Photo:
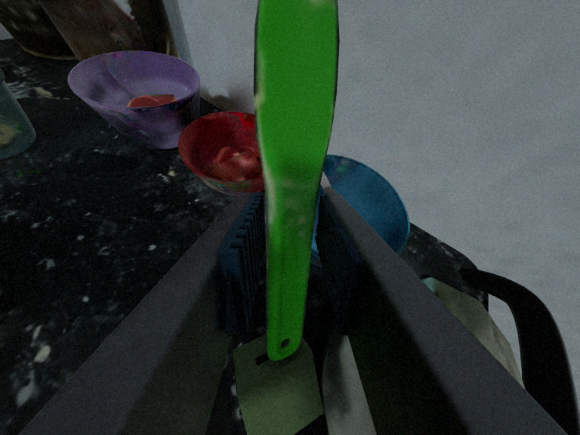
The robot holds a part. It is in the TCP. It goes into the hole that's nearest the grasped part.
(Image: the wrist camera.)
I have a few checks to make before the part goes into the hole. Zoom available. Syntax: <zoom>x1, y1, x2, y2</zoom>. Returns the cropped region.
<zoom>180, 235, 380, 435</zoom>
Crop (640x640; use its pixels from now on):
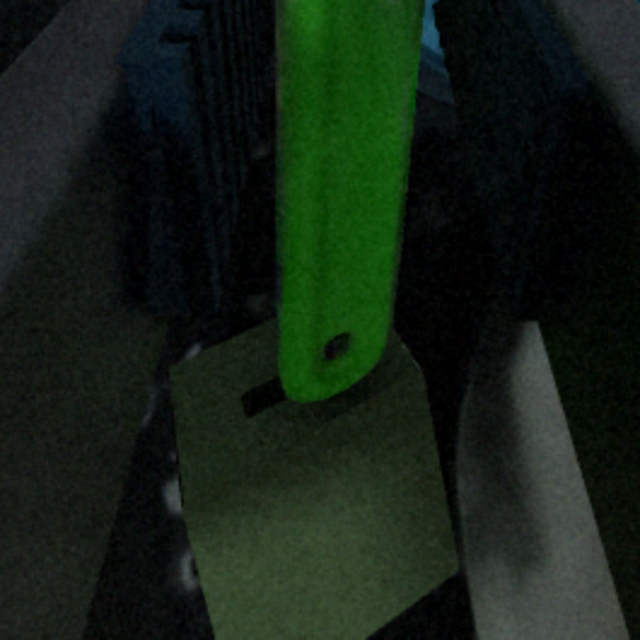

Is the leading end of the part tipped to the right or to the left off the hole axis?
Left

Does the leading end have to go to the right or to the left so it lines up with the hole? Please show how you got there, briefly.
Leading end at (335, 385), hole at (303, 375)
Gap along the axis ≈ 2.8 mm
Pushed straight in, it lands at (338, 399)
Its miss has a component of 29.3 px to the right
Scale that way ≈ 5.89 px/mm
Offset = 29.3 / 5.89 = 5.0 mm
Answer: Left

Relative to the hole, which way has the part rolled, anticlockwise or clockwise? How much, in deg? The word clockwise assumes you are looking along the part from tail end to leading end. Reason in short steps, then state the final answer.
Across its leading end, its midline runs from (302, 401) to (365, 370)
Matched to the hole, that would run from (302, 399) to (366, 371)
So it's rolled about 3° anticlockwise
Answer: Anticlockwise, 3°

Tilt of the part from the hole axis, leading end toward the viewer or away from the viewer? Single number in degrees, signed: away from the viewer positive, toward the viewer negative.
+14

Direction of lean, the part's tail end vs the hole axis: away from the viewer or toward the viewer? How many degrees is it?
Toward, 14°

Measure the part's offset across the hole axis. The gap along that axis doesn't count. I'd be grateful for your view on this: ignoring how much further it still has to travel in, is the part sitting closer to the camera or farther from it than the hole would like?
closer

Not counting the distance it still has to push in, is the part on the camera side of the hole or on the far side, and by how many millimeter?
On the camera side, 7.2 mm.
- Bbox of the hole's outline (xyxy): [239, 336, 365, 419]
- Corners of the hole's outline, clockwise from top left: (239, 395), (353, 336), (365, 356), (246, 419)
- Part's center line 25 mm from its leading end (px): (341, 274)
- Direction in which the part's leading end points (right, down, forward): [-0.05, 0.94, 0.33]
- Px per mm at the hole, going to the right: 5.8
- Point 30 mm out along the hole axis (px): (270, 225)
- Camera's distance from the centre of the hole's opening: 13.0 cm
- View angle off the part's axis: 33°
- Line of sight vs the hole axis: 47°
